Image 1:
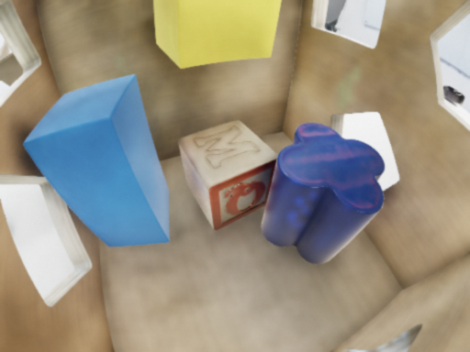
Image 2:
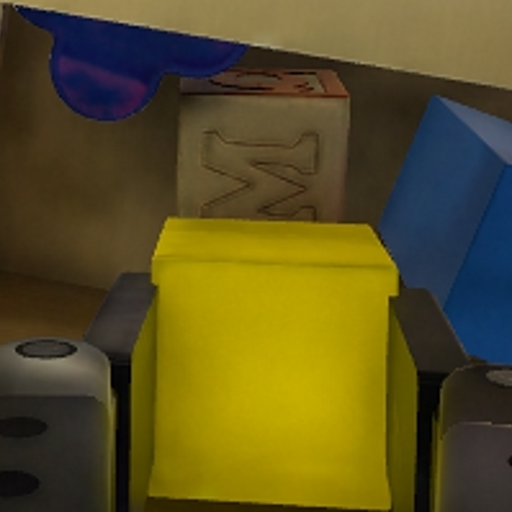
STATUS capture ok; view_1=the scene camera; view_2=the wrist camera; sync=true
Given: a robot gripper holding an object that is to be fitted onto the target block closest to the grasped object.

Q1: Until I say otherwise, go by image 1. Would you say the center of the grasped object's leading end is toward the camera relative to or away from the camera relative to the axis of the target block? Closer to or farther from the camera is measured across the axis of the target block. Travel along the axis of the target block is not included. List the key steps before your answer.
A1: Image 1: leading end at [208, 47], target block at [226, 146]
Image 2: leading end at [264, 321], target block at [261, 179]
Let g be the gap along the axis, d the offset away from image 1's camera, and s the offset to the right in image 1
s ≈ -5.2 mm
In image 1 it looks 34.1 mm out along the axis: 0.77 g + 0.63 d + 0.03 s = 34.1
In image 2 it looks 20.7 mm out along the axis: 0.25 g + 0.79 d - 0.57 s = 20.7
Solving: g = 35.2 mm, d = 11.3 mm
Final answer: Away
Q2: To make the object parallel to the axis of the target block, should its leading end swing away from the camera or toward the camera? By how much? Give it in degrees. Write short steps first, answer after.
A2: If it were straight, the object would be seen about 78° from end-on
It's seen about 73° from end-on
Its back end leans 78 - 73 = 5° toward the camera, so its leading end points away from the camera
Final answer: Toward, 5°
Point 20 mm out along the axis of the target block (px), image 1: [226, 98]
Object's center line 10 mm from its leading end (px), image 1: [210, 20]
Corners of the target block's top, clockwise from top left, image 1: [176, 137], [238, 117], [282, 157], [208, 188]
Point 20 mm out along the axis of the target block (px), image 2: [266, 210]
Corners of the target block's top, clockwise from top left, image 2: [177, 91], [350, 94], [344, 266], [175, 260]
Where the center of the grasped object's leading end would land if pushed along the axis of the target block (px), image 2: [257, 249]
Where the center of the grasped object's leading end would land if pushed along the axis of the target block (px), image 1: [212, 129]
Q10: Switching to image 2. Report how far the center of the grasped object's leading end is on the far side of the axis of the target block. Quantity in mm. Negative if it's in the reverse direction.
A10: 12.6
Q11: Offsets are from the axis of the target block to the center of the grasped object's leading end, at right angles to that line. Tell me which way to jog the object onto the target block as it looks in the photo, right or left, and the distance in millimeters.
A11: Right, 2.3 millimeters
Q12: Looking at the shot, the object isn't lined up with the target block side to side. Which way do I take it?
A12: Right
